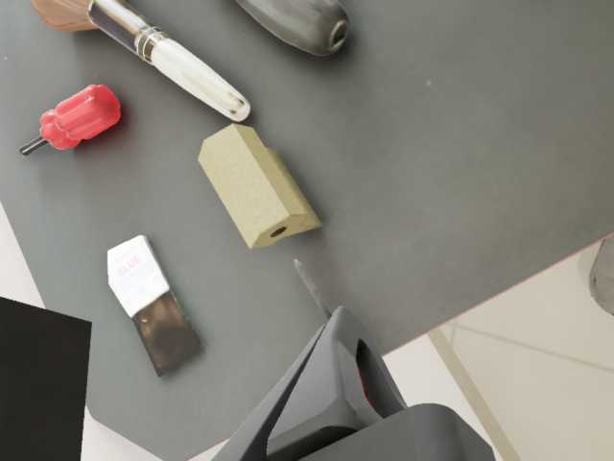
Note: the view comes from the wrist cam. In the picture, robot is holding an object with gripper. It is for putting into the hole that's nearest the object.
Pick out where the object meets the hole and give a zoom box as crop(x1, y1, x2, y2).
crop(210, 200, 360, 350)
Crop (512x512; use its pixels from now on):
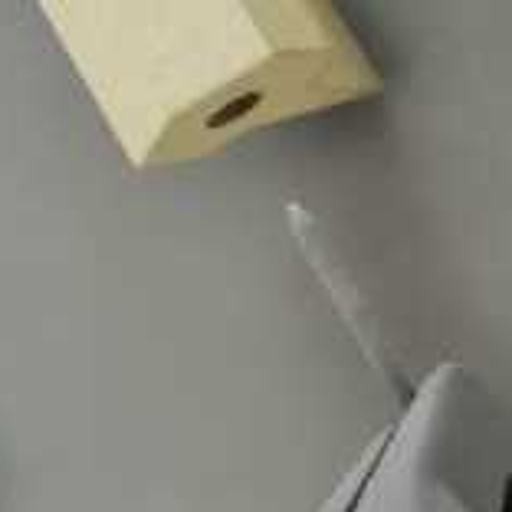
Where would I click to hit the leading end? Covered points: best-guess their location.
(289, 203)
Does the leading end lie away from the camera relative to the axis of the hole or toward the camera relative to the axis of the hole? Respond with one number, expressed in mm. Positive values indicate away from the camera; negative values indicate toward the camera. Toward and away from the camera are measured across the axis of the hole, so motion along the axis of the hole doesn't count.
-9
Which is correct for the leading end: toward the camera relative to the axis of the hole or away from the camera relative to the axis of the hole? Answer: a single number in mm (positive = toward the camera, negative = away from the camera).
9
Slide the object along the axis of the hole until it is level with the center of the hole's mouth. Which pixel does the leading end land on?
(223, 93)
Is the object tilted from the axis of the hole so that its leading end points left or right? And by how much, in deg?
0°
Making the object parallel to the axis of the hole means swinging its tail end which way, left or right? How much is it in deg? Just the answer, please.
0°
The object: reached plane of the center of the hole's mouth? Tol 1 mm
No
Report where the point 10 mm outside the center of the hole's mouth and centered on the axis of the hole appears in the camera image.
(278, 182)
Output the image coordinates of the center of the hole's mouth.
(235, 110)
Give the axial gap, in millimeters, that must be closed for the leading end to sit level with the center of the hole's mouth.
14 mm
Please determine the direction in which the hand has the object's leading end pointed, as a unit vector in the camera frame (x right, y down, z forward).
[-0.51, -0.83, 0.23]
